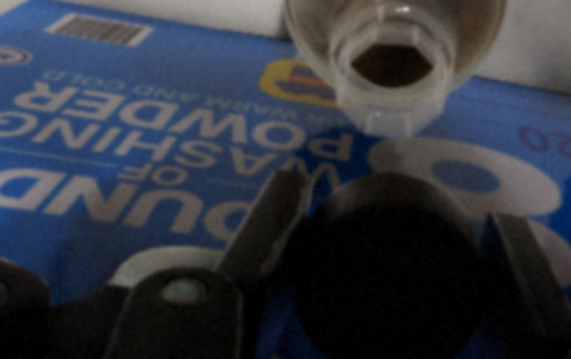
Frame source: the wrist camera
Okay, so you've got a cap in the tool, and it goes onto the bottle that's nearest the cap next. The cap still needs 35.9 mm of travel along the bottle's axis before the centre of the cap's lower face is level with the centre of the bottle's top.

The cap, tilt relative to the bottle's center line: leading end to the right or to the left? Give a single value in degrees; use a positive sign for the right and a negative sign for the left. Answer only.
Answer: -1

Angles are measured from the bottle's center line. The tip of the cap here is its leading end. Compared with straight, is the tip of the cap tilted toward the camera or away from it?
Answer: The tip is tilted 12° away from the camera.

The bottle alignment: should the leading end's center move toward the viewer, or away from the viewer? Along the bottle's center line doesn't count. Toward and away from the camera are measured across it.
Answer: Toward

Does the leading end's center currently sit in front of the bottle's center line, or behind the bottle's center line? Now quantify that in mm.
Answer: 14 mm behind

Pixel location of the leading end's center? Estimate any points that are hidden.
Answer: (390,256)

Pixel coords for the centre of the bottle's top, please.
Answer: (391,89)

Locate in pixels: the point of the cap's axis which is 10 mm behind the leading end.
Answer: (390,287)

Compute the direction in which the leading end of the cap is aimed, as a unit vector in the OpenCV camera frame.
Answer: [-0.01, -0.17, 0.99]

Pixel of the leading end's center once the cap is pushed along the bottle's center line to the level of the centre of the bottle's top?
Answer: (394,149)

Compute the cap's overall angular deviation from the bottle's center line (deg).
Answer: 12
